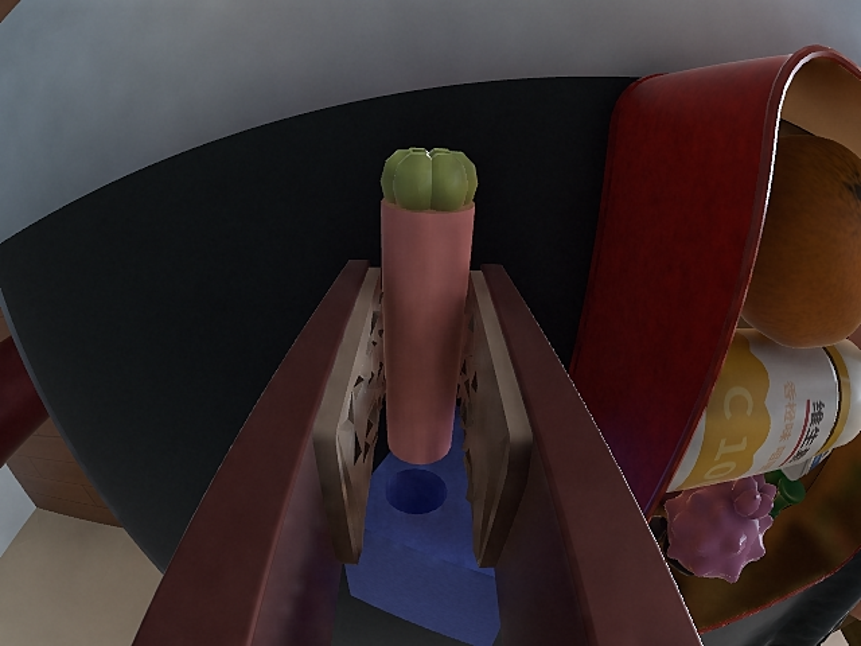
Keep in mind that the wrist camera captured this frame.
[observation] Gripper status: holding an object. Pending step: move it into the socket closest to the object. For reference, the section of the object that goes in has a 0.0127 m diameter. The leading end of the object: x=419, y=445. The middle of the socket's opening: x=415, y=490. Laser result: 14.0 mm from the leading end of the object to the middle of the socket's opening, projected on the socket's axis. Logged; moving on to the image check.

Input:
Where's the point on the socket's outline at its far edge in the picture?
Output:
x=416, y=468

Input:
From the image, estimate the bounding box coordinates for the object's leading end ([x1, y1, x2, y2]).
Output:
[388, 424, 450, 469]

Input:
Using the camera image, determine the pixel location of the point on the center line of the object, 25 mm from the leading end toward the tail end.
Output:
x=423, y=340

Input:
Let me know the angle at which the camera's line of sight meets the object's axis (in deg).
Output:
43

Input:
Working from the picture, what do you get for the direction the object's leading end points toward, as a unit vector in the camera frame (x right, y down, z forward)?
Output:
[-0.04, 0.86, 0.50]

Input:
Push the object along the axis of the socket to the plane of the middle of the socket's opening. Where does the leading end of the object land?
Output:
x=417, y=492

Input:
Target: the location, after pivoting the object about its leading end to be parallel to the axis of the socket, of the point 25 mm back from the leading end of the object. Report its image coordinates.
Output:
x=424, y=333

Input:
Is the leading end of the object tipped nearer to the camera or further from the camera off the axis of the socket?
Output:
further

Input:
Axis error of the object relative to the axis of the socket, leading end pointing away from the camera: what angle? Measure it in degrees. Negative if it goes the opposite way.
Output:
6

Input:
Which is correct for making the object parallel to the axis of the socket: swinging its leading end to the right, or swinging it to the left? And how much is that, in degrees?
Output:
0°

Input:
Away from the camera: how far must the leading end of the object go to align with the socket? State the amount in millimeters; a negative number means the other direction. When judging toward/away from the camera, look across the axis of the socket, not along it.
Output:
0.5

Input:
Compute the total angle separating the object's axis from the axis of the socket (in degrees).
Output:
6
